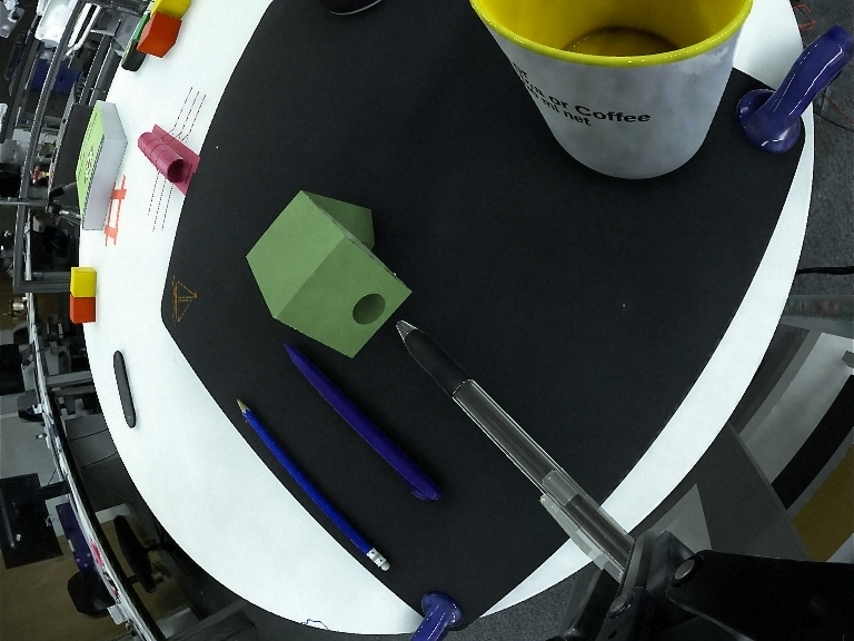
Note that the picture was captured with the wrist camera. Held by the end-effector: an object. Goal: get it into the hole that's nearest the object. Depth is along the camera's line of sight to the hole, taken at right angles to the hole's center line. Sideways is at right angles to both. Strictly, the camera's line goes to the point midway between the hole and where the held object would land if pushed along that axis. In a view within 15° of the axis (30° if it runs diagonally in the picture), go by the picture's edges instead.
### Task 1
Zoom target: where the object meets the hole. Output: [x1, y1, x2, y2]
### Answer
[320, 250, 480, 410]
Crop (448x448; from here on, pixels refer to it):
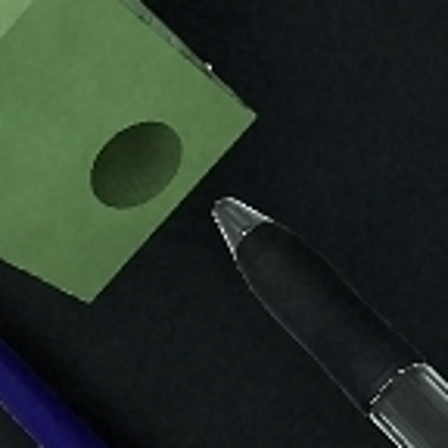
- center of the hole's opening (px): [137, 166]
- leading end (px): [222, 205]
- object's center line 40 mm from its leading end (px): [398, 391]
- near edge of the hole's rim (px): [111, 137]
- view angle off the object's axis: 54 degrees
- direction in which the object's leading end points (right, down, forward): [-0.60, -0.59, 0.55]
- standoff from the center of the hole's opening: 13.7 mm
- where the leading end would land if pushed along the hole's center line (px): [178, 155]
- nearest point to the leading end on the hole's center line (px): [179, 217]
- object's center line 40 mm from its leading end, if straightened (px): [384, 387]
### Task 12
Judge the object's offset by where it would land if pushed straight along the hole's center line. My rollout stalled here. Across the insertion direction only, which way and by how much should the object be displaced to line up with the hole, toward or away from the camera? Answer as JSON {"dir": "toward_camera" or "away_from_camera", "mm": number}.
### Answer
{"dir": "toward_camera", "mm": 4.1}
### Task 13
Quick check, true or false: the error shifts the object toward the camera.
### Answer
False
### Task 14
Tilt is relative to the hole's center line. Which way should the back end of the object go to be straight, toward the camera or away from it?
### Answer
Toward the camera, by 5°.
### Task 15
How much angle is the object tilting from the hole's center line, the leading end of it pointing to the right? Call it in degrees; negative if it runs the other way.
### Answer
-1
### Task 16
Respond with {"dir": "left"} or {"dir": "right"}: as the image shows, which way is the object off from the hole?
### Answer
{"dir": "right"}
